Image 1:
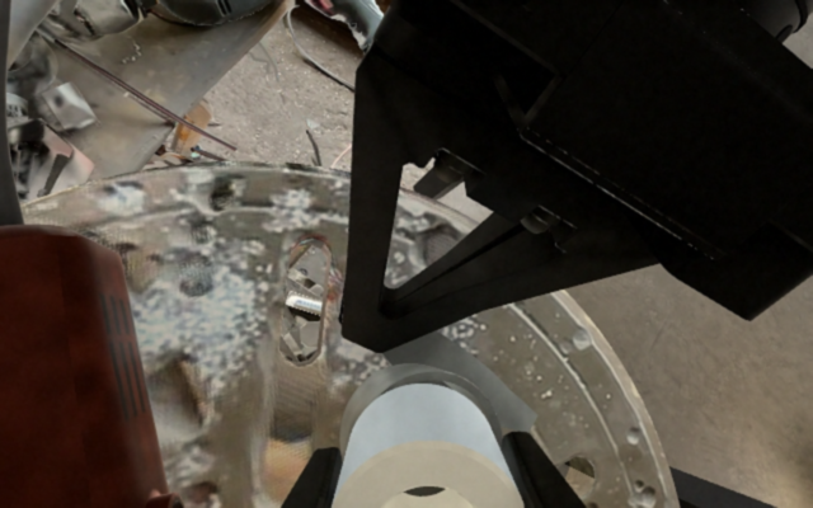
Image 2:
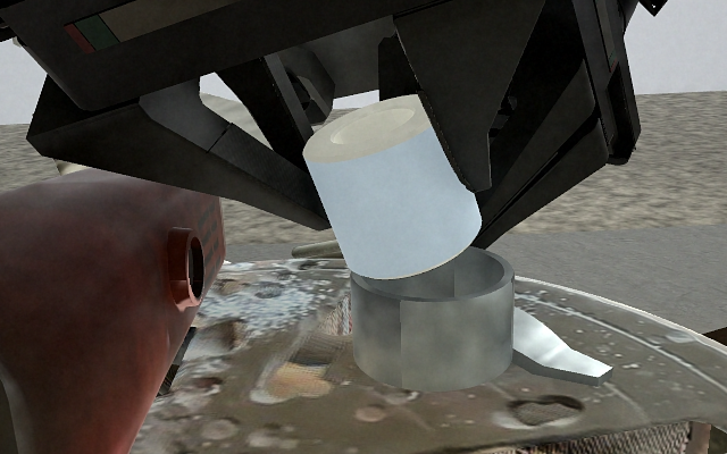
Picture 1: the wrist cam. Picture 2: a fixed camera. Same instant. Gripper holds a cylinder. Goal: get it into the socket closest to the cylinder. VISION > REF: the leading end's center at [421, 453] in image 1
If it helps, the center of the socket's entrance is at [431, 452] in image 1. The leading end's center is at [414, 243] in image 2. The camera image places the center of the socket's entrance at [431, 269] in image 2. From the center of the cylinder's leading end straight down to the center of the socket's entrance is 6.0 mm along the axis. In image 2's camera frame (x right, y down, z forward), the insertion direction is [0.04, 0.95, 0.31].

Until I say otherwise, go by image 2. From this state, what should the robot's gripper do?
Swing the cylinder's rear end 16° right and 8° to the far side, pivoting on its leading end. Shift the cylinder 4.1 mm right and 2.3 mm to the near side. Then push it straight in.
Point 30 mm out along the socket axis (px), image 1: [481, 495]
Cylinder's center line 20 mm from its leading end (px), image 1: [425, 502]
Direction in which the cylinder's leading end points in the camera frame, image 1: [0.00, -0.05, 1.00]
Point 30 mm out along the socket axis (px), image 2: [430, 148]
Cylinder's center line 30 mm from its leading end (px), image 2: [375, 132]
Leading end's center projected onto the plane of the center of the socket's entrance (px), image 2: [414, 266]
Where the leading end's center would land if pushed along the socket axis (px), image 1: [414, 447]
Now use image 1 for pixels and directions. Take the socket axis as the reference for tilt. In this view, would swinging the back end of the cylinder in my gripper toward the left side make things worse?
Yes
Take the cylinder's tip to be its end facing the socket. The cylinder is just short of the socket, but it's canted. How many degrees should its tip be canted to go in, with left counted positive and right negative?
+15°
